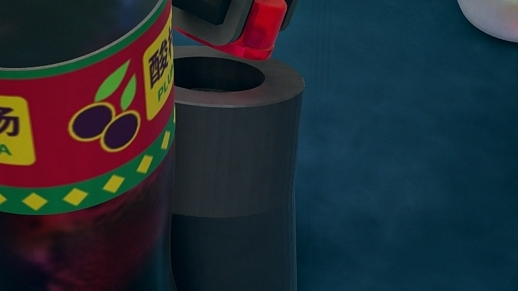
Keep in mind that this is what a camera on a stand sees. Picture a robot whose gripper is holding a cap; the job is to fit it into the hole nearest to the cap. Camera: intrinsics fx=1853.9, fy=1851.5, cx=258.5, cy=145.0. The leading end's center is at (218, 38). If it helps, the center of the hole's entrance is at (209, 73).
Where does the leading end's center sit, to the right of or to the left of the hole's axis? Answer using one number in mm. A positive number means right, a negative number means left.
+1.8
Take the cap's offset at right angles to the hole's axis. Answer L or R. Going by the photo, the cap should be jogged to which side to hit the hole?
L
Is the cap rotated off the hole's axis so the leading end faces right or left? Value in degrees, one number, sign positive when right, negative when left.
-16
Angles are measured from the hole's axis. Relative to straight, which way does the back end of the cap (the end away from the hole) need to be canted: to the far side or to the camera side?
Camera side
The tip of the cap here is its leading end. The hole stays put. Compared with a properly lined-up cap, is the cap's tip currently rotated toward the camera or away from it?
The tip is rotated 3° toward the camera.
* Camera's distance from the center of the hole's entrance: 53.0 cm
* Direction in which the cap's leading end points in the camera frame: [-0.35, 0.89, 0.28]
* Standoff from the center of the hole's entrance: 10.9 mm
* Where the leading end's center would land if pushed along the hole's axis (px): (216, 74)
